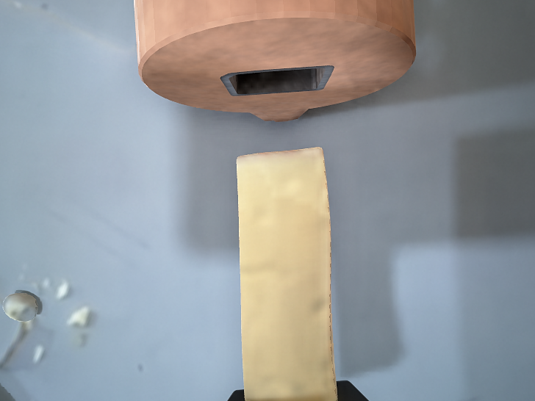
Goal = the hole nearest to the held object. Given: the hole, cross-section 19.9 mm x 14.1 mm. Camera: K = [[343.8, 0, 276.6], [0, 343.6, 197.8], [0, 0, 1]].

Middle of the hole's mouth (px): (277, 82)
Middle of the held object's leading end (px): (281, 150)
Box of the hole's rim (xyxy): [229, 68, 324, 94]
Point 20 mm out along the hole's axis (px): (282, 173)
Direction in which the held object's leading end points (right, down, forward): [-0.07, -1.00, -0.01]
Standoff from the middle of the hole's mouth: 16.2 mm
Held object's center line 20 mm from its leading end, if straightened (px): (288, 254)
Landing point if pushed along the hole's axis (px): (276, 65)
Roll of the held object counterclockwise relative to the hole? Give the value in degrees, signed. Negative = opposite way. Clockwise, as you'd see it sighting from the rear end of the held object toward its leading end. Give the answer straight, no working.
8
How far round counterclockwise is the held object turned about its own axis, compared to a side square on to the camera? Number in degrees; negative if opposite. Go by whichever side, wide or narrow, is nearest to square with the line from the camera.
8
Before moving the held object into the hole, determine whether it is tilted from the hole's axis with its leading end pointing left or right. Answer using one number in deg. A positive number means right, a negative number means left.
-1
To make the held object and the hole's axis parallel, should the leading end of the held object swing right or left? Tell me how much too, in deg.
Right, 1 degree
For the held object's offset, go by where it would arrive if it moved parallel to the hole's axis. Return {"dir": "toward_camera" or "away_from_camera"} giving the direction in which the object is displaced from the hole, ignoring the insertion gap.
{"dir": "toward_camera"}
